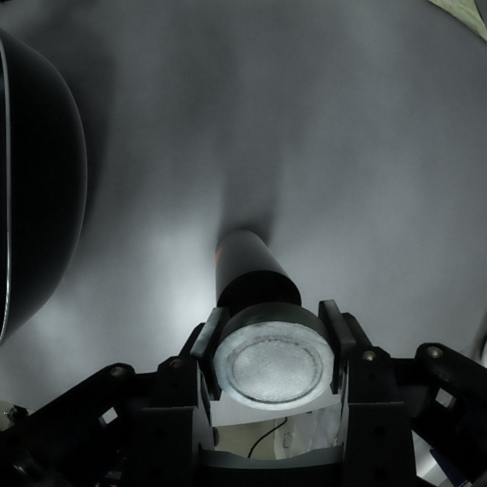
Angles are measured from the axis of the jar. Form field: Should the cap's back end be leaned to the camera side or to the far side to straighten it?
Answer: The back end should be leaned 5° to the far side.

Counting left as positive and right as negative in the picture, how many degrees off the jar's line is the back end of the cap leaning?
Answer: 13°

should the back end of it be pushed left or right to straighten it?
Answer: right
